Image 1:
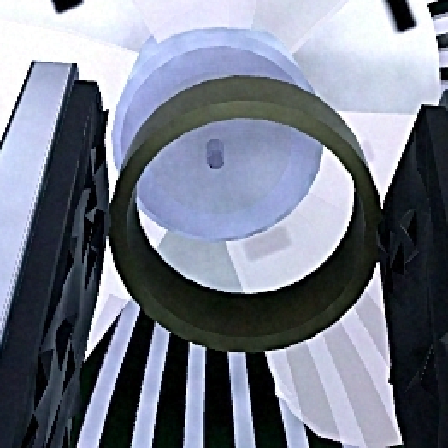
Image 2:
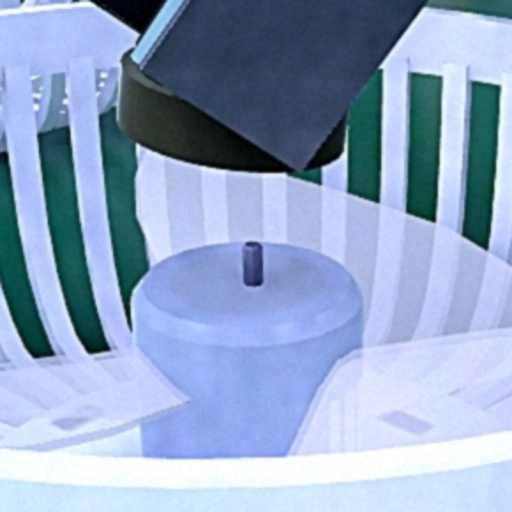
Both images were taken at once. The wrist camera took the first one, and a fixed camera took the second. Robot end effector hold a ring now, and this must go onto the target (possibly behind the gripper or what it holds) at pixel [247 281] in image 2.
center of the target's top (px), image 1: x=219, y=142
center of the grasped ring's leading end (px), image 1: x=244, y=195
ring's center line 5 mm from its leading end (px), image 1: x=245, y=218
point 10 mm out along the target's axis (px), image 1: x=221, y=167
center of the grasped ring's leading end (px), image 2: x=232, y=131
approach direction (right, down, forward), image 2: [-0.05, 0.87, 0.49]
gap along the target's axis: 19.9 mm
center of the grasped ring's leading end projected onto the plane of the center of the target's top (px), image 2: x=237, y=276
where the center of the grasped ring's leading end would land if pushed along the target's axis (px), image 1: x=235, y=140
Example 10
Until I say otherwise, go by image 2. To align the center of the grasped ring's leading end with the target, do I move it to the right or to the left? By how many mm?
1.2 mm right
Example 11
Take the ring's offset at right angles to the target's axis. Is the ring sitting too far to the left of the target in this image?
Yes
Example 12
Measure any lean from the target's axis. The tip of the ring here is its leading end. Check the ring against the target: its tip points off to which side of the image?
Left
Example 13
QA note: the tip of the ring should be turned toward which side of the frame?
Right
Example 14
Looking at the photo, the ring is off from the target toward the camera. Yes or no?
No
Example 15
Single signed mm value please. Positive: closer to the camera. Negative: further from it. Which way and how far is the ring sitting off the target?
-2.0
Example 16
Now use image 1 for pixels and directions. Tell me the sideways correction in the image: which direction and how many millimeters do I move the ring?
Left, 2.3 mm
